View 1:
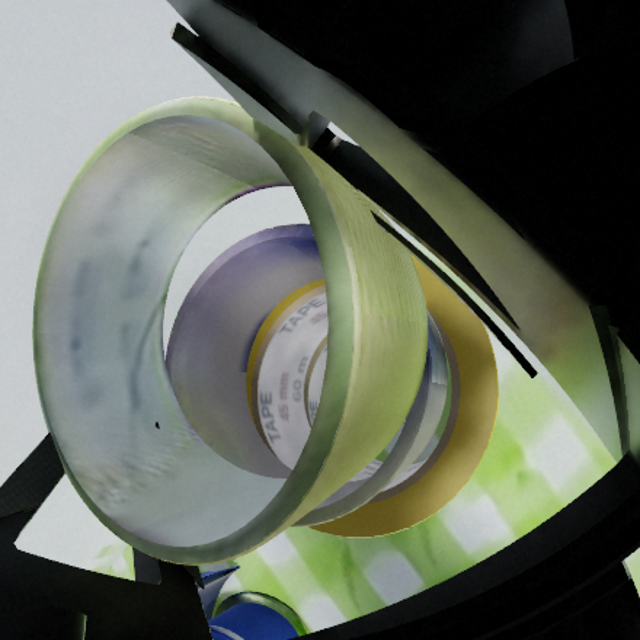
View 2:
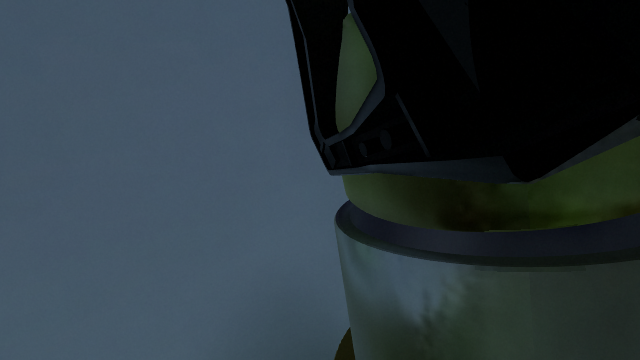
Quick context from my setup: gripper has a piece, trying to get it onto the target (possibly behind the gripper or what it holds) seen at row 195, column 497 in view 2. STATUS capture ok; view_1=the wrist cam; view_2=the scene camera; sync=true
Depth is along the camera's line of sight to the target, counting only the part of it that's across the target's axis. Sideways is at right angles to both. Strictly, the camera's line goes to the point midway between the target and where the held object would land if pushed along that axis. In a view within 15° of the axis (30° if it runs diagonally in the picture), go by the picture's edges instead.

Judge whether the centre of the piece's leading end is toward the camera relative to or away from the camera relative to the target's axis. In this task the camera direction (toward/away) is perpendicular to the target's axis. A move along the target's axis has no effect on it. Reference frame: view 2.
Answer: away
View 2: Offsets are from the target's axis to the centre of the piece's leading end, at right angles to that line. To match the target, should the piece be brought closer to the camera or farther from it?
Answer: Closer
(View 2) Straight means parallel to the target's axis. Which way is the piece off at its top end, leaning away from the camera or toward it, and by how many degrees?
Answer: Toward the camera, 8°
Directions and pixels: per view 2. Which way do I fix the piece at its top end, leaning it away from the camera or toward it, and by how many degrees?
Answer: Away from the camera, 8°
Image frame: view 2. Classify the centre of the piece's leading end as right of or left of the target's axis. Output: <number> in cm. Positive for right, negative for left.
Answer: -0.02
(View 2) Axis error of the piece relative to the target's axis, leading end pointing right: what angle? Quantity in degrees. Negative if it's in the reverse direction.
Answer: 1
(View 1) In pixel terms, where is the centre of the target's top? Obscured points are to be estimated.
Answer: [271, 372]
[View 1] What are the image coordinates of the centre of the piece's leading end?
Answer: [262, 332]
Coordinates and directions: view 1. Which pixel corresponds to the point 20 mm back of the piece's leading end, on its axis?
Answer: [209, 331]
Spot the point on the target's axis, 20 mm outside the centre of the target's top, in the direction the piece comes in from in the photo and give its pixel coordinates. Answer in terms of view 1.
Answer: [226, 366]
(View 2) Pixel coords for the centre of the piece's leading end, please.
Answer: [493, 161]
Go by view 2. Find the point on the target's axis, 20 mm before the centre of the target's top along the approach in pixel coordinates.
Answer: [491, 117]
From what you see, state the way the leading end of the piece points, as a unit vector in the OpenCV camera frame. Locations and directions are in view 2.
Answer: [0.22, 0.93, 0.28]
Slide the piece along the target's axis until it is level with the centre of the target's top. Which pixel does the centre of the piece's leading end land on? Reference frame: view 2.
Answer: [495, 186]
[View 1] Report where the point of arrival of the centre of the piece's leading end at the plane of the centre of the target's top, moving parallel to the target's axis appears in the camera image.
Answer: [276, 335]
